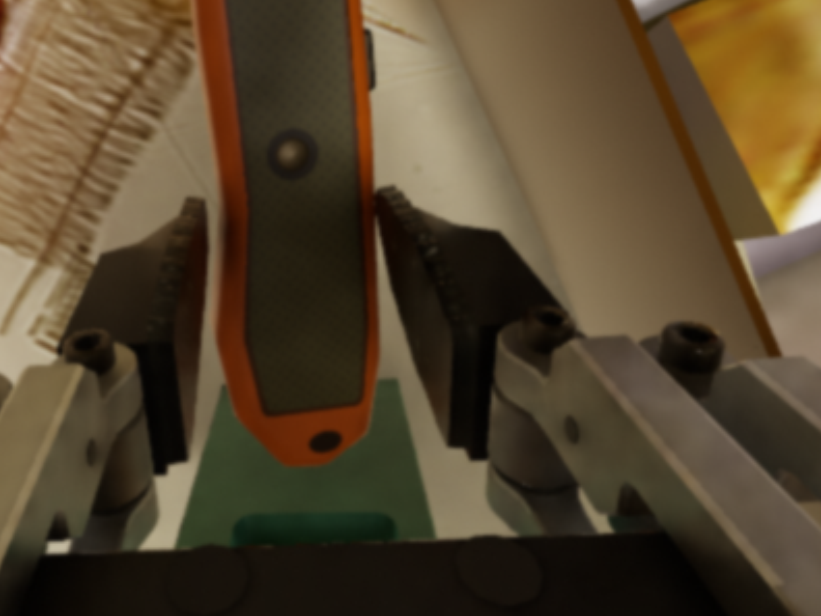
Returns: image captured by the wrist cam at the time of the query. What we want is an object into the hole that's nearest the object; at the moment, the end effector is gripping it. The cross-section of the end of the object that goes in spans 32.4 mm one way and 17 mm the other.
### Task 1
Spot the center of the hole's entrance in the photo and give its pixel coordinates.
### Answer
[313, 545]
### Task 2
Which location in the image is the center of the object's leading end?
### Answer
[307, 450]
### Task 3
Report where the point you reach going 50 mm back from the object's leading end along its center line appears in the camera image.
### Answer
[289, 240]
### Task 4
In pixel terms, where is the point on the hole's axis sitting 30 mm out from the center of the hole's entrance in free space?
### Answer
[303, 420]
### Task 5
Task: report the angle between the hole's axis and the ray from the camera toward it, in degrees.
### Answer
52 deg
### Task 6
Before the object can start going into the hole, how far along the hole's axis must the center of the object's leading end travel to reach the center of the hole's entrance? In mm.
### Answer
19.6 mm
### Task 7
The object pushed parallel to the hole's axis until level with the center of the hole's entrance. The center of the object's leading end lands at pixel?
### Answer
[313, 527]
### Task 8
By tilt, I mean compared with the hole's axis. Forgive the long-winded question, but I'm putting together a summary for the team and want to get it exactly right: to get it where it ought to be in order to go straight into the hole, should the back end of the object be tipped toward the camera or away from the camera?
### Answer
Away
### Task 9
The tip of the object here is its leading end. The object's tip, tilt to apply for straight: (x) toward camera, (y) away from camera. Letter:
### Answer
x
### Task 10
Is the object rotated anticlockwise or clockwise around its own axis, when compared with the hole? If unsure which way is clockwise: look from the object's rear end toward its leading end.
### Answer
Anticlockwise
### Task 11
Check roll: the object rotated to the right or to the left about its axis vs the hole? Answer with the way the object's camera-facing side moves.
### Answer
Right
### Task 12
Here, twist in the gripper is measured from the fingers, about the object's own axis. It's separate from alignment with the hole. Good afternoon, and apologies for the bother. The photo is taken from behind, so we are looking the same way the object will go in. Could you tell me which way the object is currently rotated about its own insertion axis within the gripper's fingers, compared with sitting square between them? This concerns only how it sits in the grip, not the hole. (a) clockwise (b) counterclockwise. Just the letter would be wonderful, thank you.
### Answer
b
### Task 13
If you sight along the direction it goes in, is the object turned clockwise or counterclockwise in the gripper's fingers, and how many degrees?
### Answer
Counterclockwise, 10 degrees
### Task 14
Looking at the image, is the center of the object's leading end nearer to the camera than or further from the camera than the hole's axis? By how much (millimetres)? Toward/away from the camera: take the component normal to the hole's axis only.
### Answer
Further, 5.8 mm
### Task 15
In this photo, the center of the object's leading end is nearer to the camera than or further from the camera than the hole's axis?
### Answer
Further
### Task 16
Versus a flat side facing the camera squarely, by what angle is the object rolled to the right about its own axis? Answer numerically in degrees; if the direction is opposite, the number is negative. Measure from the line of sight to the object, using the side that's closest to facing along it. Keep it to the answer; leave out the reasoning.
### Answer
11
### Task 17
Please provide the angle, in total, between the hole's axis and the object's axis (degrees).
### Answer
6 deg
